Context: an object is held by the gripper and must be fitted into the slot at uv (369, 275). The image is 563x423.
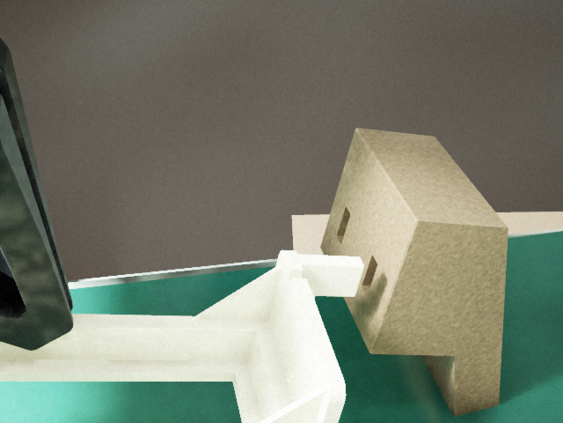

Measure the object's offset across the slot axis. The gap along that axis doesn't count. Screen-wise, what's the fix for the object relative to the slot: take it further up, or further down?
Take it further up on the screen.

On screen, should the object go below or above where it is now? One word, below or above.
above

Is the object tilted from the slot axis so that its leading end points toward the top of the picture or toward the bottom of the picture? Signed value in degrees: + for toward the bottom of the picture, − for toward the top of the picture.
-1.0

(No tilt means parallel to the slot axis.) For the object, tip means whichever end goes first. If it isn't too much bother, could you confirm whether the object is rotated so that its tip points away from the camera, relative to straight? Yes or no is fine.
No

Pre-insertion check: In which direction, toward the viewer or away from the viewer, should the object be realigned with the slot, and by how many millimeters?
Away from the viewer, 13.8 mm

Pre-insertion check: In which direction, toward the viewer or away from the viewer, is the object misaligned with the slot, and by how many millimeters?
Toward the viewer, 13.8 mm

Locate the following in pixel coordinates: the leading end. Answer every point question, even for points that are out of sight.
(358, 277)

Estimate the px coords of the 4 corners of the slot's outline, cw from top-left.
(372, 254), (377, 264), (366, 296), (361, 286)

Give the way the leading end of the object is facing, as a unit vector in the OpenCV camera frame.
[0.96, 0.06, 0.28]
